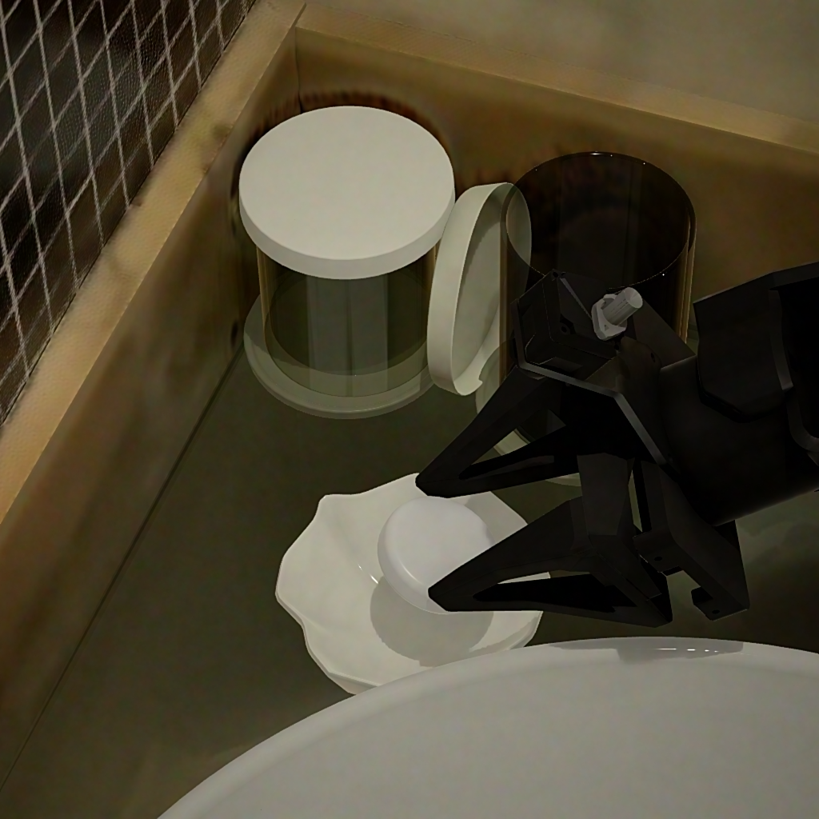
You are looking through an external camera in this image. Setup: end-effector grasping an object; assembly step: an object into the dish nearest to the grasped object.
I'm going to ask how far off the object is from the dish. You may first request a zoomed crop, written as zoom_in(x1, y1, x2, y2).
zoom_in(160, 329, 650, 819)
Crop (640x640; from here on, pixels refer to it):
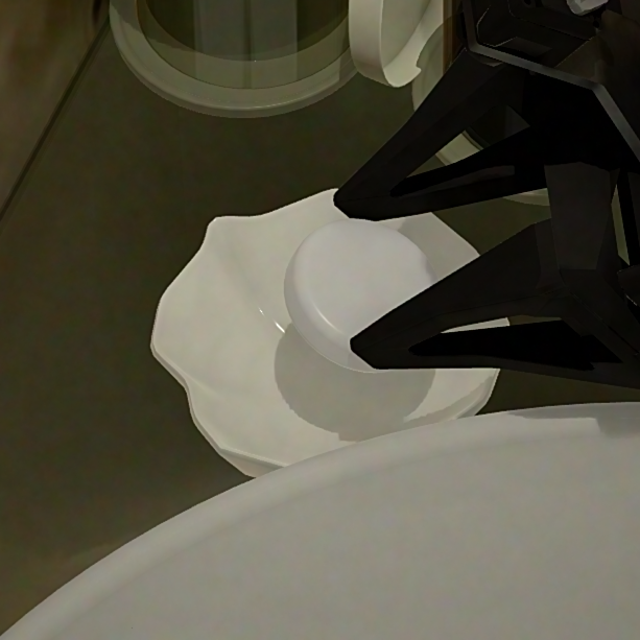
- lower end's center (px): (355, 307)
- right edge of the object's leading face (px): (427, 321)
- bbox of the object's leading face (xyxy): [282, 240, 426, 374]
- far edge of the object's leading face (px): (355, 242)
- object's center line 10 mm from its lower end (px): (368, 288)
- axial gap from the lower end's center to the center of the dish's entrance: 11.1 mm
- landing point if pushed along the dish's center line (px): (355, 331)
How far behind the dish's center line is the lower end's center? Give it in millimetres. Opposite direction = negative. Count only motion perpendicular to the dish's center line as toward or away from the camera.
-1.8
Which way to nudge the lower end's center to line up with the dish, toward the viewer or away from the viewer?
away
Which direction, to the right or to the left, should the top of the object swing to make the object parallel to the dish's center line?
left
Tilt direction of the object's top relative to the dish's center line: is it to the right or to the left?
right
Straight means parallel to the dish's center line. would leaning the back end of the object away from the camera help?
yes
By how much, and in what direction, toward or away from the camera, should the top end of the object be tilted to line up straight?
5° away from the camera
